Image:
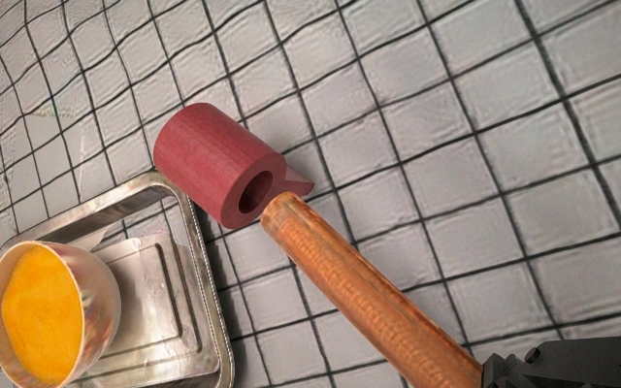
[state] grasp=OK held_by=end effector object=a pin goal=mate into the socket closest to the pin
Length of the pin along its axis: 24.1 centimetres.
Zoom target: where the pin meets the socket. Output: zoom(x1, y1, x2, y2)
zoom(160, 110, 430, 380)
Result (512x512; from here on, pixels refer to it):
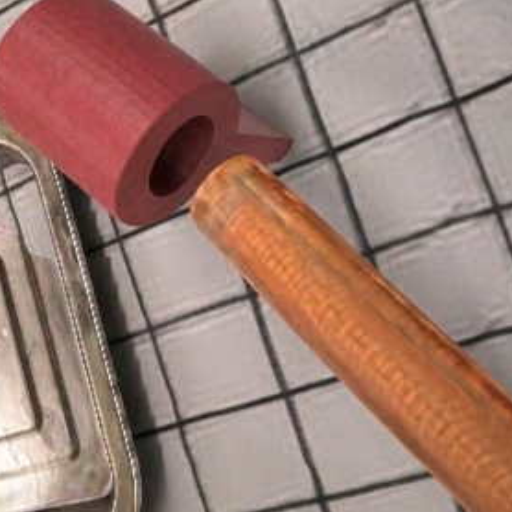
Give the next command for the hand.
Tilt the pin's rear end 5° toward the top of the picture and 5° further from the camera, pivoting on its leading end. Then slide it straight in.
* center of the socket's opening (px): (181, 156)
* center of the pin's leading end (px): (221, 188)
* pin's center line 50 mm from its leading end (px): (350, 313)
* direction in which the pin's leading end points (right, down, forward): [-0.67, -0.60, 0.44]
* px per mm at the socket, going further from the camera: 1.6
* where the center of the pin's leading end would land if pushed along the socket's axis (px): (181, 157)
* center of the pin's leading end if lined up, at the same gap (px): (222, 188)
